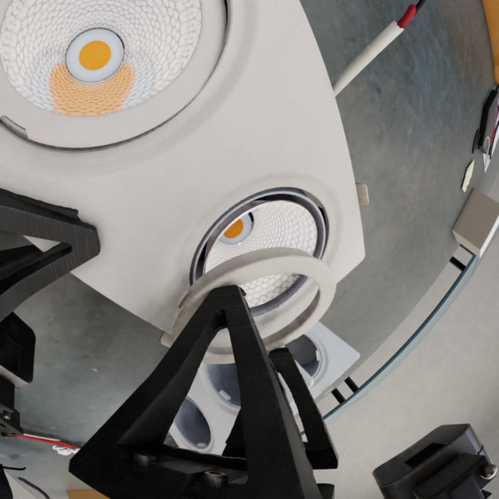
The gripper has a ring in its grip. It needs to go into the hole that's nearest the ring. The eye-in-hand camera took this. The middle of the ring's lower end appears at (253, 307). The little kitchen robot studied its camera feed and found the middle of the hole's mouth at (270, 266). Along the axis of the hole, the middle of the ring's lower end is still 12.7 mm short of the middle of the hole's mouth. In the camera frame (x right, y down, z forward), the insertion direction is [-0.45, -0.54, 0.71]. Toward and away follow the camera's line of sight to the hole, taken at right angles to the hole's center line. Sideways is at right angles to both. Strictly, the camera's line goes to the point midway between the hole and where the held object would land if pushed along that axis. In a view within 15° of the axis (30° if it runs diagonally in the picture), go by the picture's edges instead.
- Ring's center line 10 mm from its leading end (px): (260, 323)
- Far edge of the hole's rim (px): (295, 305)
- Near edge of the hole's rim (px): (226, 196)
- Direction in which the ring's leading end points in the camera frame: [-0.33, -0.63, 0.70]
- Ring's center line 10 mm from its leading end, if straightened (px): (263, 321)
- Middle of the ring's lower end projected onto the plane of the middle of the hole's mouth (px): (243, 291)
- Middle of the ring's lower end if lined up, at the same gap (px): (283, 280)
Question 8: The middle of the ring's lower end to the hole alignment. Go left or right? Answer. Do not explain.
Right
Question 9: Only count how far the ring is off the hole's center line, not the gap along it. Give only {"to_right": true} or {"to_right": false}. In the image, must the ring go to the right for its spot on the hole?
{"to_right": true}
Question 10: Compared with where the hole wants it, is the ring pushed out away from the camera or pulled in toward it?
Pushed out
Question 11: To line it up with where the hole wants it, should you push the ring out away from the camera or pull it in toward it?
Pull in
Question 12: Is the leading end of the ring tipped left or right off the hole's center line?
Right
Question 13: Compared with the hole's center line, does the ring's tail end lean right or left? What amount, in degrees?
8.5 degrees left
